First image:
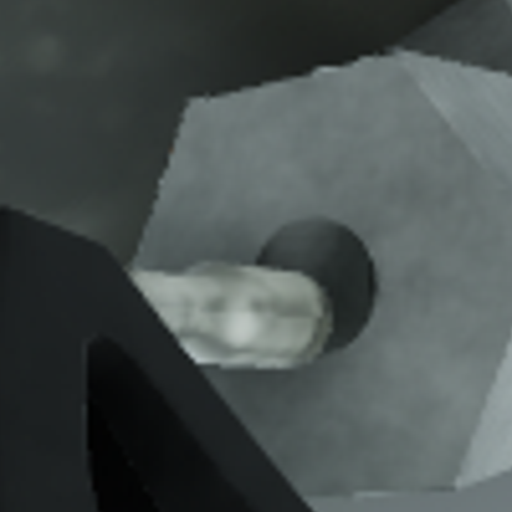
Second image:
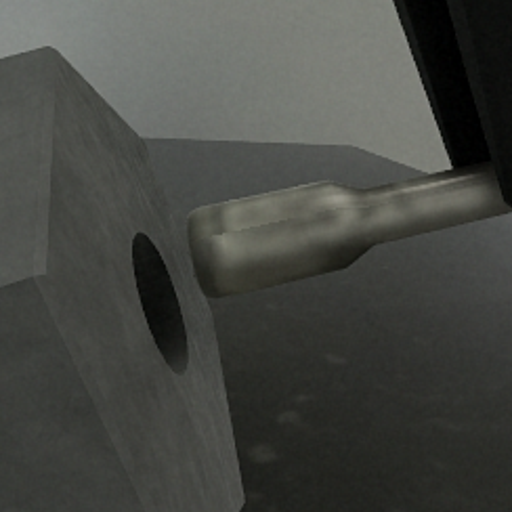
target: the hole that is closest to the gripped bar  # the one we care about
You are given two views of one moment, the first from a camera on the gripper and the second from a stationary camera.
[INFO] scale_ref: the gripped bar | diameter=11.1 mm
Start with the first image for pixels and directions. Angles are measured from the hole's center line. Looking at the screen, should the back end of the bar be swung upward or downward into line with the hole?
downward
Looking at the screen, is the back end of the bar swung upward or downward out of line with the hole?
upward
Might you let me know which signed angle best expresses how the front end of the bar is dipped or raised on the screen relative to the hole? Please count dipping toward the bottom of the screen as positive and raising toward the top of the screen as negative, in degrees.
+5.4°
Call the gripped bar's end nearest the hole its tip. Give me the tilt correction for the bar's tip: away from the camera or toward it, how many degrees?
Away from the camera, 3.2°
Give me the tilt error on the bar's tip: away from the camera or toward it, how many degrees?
Toward the camera, 3.2°
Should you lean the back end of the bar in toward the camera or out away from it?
toward
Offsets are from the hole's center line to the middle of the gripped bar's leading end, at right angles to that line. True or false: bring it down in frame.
False
